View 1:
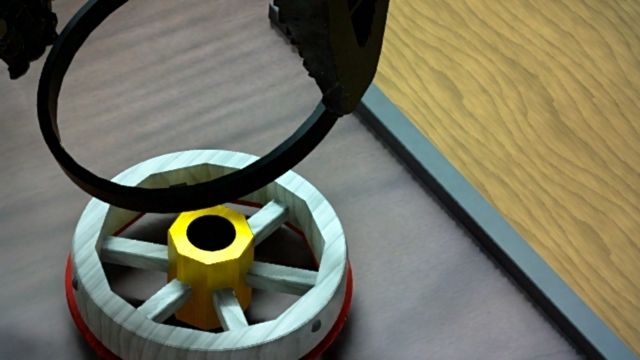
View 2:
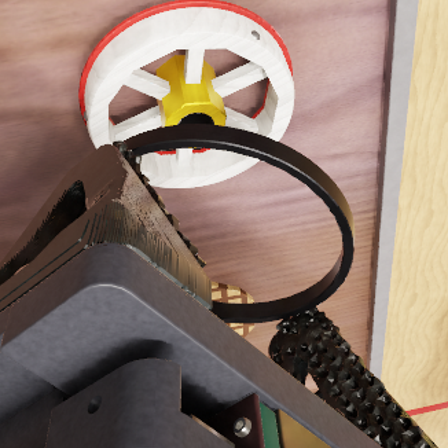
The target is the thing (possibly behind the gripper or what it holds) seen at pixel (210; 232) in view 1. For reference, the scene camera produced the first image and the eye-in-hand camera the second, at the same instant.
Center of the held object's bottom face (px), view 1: (200, 80)
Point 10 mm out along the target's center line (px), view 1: (211, 203)
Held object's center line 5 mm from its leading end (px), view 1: (193, 65)
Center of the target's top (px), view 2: (195, 126)
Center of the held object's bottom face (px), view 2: (217, 227)
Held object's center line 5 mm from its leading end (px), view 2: (213, 241)
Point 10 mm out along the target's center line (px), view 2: (200, 149)
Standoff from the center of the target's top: 45 mm
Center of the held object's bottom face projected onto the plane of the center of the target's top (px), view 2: (190, 114)
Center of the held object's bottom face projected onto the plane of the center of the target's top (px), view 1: (196, 219)

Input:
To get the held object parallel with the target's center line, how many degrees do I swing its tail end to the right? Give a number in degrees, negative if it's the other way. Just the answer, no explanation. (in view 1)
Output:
19

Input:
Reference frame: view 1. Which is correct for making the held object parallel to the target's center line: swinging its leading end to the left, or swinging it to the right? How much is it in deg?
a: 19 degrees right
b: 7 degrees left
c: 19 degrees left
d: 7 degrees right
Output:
c

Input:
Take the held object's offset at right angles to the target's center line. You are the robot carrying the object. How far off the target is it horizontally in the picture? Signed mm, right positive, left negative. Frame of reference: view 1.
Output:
-4 mm

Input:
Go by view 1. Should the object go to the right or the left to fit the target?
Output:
It should go to the right.

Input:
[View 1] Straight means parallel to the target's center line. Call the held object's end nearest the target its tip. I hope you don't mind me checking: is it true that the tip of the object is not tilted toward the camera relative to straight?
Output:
Yes

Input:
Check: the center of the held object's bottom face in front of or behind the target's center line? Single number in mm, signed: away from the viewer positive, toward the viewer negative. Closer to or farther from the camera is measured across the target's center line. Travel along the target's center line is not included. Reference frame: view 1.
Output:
4

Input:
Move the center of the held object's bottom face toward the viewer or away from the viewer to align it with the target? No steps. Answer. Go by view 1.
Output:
Toward

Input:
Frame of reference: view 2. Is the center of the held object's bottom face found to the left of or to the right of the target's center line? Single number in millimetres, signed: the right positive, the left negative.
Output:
-1
